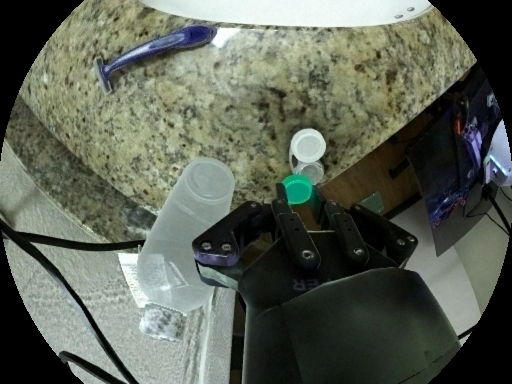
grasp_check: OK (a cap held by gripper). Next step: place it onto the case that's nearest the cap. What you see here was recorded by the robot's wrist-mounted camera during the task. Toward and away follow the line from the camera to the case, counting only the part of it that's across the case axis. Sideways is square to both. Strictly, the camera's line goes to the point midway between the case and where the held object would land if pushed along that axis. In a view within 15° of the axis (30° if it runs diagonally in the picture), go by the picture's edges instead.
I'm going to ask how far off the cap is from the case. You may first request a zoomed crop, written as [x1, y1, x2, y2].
[260, 110, 360, 210]
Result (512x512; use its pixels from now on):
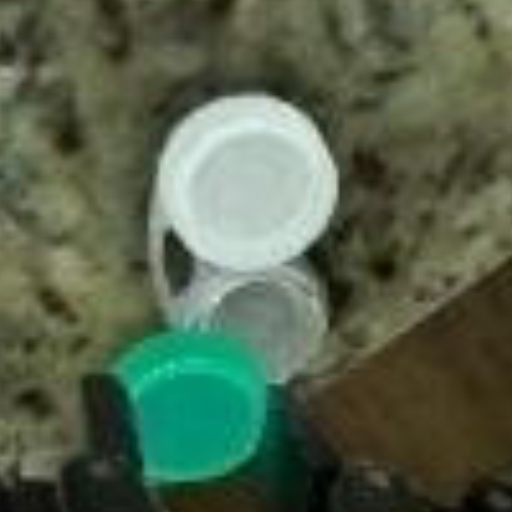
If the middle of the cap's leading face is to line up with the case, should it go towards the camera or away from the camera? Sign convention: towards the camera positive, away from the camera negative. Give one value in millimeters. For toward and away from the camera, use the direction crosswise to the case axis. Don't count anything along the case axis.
1.3
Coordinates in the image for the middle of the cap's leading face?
[184, 395]
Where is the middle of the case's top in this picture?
[258, 335]
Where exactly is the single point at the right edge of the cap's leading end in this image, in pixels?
[263, 372]
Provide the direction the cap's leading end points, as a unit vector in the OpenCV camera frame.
[0.04, -0.66, 0.75]
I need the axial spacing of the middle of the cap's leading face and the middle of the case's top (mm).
9.2 mm
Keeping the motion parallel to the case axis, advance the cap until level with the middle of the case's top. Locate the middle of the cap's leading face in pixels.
[177, 365]
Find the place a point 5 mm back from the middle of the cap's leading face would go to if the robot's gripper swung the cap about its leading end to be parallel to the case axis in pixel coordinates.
[188, 412]
